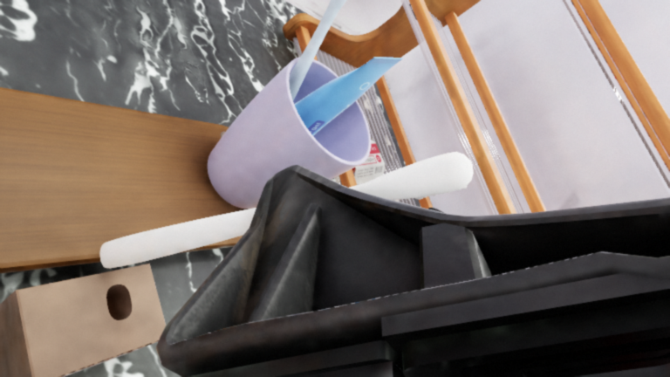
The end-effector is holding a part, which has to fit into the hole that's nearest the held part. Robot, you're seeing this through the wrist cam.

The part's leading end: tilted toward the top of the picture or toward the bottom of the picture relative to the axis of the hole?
up
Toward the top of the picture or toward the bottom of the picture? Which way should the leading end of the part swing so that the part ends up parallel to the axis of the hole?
down
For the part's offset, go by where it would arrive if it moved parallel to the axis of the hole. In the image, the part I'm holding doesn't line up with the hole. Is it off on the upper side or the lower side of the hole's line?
upper
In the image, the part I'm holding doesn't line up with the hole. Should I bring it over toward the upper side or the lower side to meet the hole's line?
lower
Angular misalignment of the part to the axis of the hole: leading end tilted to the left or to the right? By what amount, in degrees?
14° left
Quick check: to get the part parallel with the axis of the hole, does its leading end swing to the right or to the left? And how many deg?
14° right
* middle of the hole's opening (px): (119, 302)
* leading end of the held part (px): (102, 256)
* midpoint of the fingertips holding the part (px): (326, 186)
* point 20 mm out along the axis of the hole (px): (137, 291)
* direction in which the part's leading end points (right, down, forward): [-0.87, 0.22, 0.45]
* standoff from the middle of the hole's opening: 2 mm
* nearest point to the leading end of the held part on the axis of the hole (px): (120, 301)
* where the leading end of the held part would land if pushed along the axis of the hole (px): (101, 257)
